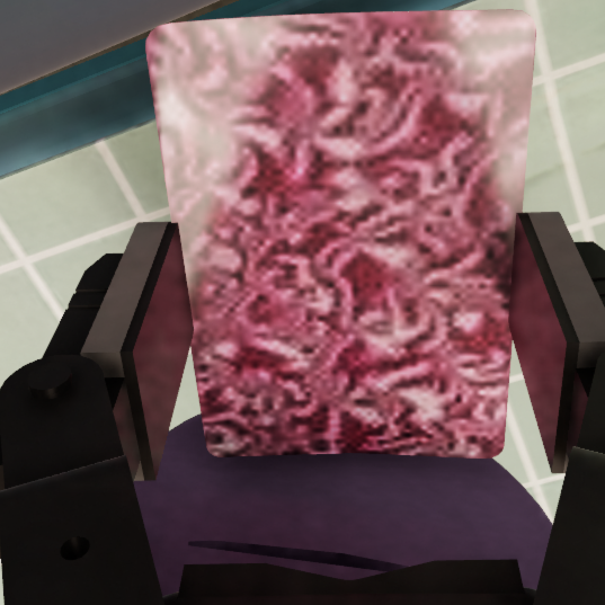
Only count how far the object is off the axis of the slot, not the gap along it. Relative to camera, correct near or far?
Near
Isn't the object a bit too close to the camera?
No
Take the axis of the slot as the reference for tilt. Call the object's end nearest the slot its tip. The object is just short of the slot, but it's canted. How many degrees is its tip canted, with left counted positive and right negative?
-11.3°
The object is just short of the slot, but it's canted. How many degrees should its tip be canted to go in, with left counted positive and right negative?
+11.3°
